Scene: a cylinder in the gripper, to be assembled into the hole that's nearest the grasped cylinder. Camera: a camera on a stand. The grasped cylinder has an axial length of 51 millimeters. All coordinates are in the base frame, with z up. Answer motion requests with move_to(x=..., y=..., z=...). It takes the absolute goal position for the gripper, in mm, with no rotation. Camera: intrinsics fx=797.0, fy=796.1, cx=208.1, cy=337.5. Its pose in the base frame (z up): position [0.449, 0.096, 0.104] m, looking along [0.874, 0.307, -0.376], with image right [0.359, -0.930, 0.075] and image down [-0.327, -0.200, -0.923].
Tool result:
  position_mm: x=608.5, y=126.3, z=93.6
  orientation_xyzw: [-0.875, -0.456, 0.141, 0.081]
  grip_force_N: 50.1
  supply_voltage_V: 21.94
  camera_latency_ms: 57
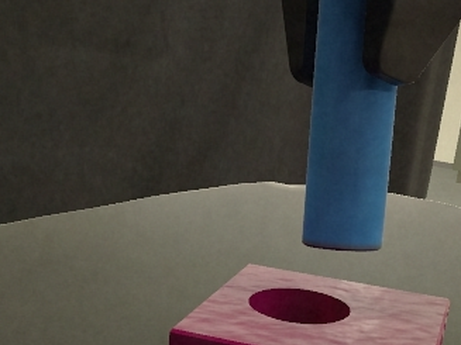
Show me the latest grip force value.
50.1 N
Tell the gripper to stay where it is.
move_to(x=608.5, y=126.3, z=93.6)
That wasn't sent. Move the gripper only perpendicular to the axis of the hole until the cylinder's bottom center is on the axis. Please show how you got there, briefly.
Now at x=608.5, y=126.3, z=93.6
Move by x=-7.2, y=5.6, z=0.0
x: 608.5 - 7.2 = 601.3
y: 126.3 + 5.6 = 131.9
z: 93.6 + 0.0 = 93.6
=> move_to(x=601.3, y=131.9, z=93.6)
